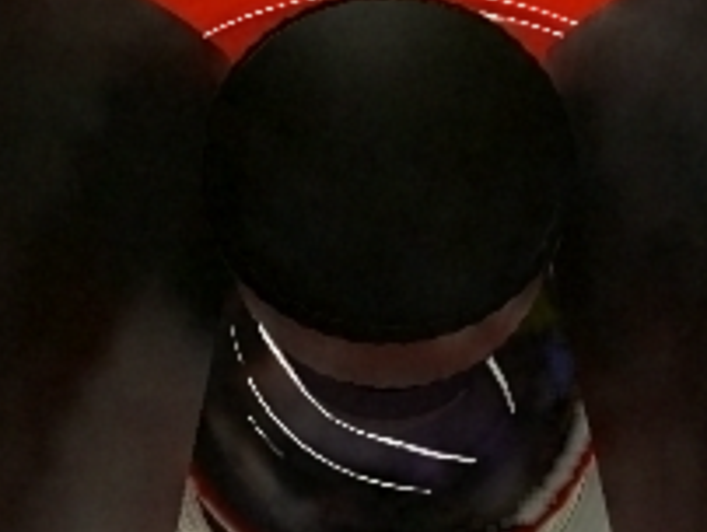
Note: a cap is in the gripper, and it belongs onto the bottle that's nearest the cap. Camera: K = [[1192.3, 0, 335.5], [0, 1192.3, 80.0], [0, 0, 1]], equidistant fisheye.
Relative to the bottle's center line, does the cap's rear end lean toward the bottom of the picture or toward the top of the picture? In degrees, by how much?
0°
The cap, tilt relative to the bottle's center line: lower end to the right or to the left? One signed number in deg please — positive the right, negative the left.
+1
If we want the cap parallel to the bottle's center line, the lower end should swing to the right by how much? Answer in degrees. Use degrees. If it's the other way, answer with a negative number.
-1
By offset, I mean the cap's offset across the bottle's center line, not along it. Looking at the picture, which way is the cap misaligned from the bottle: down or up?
Up
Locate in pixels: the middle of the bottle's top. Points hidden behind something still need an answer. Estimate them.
(387, 310)
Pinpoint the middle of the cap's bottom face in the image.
(389, 232)
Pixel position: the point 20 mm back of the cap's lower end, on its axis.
(389, 152)
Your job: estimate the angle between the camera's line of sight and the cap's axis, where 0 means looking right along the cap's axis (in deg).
16°
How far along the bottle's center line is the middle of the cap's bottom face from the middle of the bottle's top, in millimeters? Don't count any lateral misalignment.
Unclear when looking along the axis: probably 13 to 26 mm. A look from the side would settle it.
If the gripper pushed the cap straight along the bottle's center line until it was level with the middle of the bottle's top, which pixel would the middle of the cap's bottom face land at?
(387, 284)
